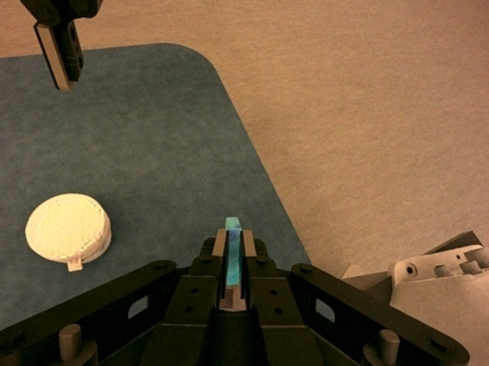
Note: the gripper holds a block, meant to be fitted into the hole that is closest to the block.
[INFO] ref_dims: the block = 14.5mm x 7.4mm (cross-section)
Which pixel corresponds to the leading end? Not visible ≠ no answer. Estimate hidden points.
(231, 276)

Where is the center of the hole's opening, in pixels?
(226, 298)

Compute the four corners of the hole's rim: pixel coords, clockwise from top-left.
(220, 288), (233, 289), (233, 308), (219, 308)

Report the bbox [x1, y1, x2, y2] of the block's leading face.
[224, 268, 238, 285]

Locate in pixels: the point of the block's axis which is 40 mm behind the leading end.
(233, 225)

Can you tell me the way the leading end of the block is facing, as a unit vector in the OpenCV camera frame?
[-0.05, 0.92, 0.39]

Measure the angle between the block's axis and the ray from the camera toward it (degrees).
47°

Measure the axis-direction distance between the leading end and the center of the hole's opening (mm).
14 mm

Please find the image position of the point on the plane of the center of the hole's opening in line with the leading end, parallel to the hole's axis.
(230, 292)

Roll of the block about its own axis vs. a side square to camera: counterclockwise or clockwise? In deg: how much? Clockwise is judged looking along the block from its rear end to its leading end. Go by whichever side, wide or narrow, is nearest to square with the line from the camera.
counterclockwise, 12°

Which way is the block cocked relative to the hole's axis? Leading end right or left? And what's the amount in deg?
right, 1°

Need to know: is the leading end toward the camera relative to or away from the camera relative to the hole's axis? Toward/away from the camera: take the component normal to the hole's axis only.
away

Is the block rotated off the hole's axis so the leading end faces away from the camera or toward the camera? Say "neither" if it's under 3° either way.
neither

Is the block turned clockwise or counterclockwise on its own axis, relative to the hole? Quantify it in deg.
counterclockwise, 10°

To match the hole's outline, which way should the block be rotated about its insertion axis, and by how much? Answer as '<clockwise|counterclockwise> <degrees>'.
clockwise 10

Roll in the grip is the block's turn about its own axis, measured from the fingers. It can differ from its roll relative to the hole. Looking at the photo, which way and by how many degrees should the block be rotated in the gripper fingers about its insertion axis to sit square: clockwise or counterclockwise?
clockwise, 11°
